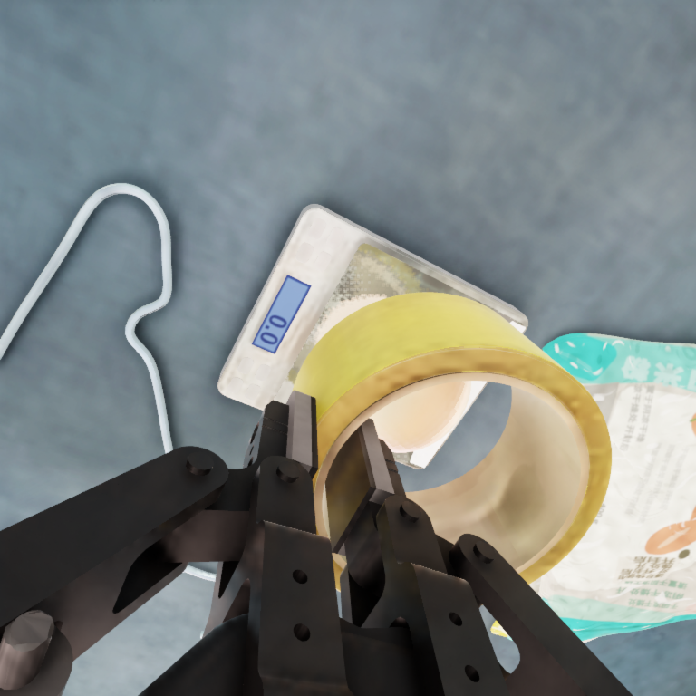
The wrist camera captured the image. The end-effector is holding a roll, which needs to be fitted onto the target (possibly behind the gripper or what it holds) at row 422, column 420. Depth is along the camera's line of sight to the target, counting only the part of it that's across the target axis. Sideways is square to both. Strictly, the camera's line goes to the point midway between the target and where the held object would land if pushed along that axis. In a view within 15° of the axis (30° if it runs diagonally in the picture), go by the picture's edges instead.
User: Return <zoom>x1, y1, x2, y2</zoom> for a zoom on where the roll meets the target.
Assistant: <zoom>230, 240, 570, 580</zoom>
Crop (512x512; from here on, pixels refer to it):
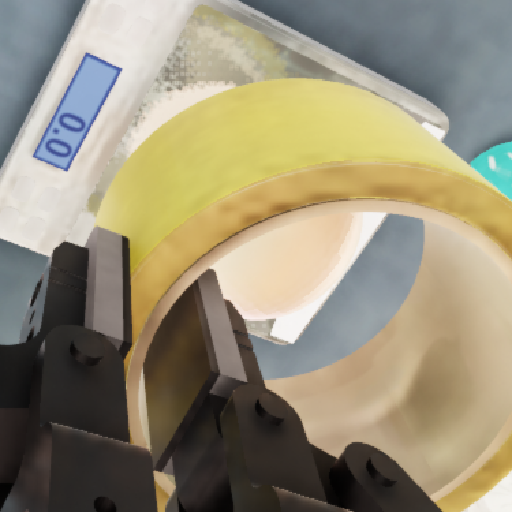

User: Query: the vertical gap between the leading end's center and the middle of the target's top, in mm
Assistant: 1

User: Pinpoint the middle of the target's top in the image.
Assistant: (286, 274)

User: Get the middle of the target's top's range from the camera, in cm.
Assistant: 20.4 cm

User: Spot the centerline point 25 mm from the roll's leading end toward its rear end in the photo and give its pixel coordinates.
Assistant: (302, 312)

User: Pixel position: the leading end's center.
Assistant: (278, 259)

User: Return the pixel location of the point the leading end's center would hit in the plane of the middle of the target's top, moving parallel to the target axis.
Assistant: (277, 257)

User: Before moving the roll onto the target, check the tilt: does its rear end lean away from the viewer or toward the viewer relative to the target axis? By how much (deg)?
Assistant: 0.9° toward

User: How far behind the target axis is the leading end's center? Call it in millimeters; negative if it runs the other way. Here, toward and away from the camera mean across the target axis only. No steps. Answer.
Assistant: -6

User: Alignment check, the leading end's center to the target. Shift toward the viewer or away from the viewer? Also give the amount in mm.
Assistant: 6 mm away

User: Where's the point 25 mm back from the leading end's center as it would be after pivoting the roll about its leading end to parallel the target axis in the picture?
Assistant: (302, 313)
